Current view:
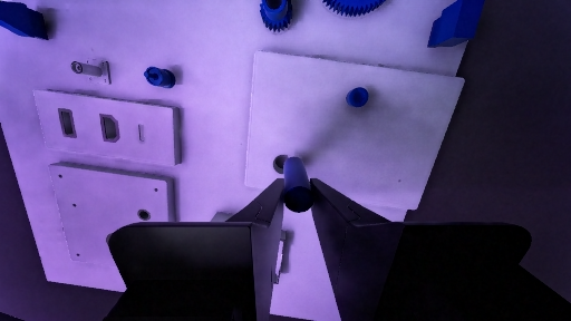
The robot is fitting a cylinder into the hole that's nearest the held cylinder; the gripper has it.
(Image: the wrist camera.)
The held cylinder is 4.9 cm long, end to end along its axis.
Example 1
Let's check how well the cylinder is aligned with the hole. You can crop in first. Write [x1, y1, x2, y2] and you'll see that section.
[240, 130, 360, 250]
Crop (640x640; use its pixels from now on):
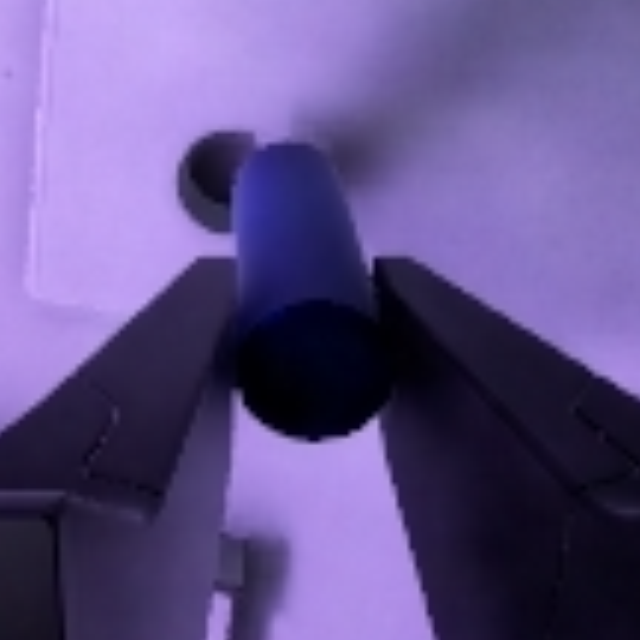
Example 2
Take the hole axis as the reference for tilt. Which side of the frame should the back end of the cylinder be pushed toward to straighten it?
Left
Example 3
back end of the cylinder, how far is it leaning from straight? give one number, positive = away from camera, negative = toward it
+3°
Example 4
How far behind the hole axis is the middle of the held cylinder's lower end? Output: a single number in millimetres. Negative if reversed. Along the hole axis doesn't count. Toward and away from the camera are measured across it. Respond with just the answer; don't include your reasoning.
-2.5
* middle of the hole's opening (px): [231, 183]
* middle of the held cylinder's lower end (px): [287, 191]
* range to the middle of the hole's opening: 15.0 cm
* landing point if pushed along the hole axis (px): [287, 174]
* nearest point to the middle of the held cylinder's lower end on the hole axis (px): [227, 201]
